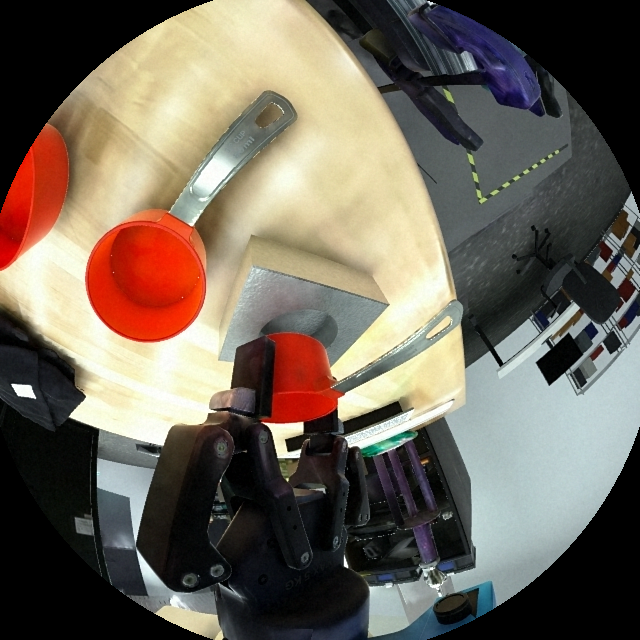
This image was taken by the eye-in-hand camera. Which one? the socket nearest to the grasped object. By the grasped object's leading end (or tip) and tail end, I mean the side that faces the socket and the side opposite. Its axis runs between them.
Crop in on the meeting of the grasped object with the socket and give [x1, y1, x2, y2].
[190, 270, 370, 450]
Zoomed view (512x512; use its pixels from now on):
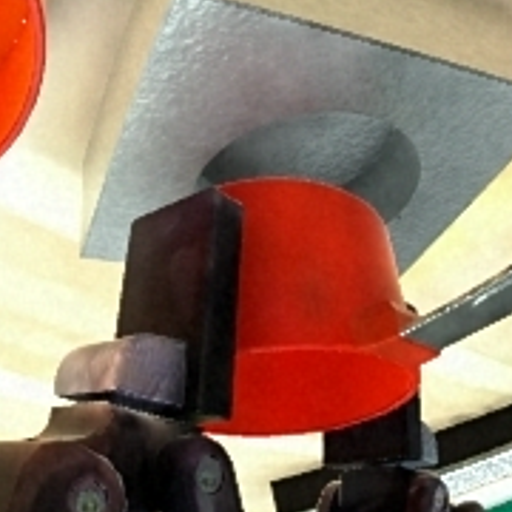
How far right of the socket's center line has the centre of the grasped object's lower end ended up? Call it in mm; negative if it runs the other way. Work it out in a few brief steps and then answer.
Leading end at (268, 244), socket at (308, 194)
Gap along the axis ≈ 12.3 mm
Pushed straight in, it lands at (260, 198)
Its miss has a component of 48.5 px left
Scale that way ≈ 4.43 px/mm
Offset = 48.5 / 4.43 = 10.9 mm
So: -10.9
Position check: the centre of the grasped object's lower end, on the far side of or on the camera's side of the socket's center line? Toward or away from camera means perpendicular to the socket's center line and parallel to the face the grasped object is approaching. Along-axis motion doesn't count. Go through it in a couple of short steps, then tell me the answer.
Leading end at (268, 244), socket at (308, 194)
Gap along the axis ≈ 12.3 mm
Pushed straight in, it lands at (260, 198)
Its miss has a component of 5.7 px towards the camera
Scale that way ≈ 2.64 px/mm
Offset = 5.7 / 2.64 = 2.2 mm
So: camera's side
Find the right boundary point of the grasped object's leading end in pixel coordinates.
(383, 229)
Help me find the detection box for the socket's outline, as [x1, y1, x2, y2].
[191, 111, 421, 257]
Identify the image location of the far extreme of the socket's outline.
(318, 254)
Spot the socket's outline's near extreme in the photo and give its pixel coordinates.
(296, 115)
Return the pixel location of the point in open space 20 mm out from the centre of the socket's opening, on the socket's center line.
(326, 269)
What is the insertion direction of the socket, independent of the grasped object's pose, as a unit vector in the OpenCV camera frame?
[-0.24, -0.74, 0.63]
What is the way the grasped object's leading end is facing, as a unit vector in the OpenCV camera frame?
[-0.15, -0.76, 0.64]
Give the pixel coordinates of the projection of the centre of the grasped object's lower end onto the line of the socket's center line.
(319, 239)
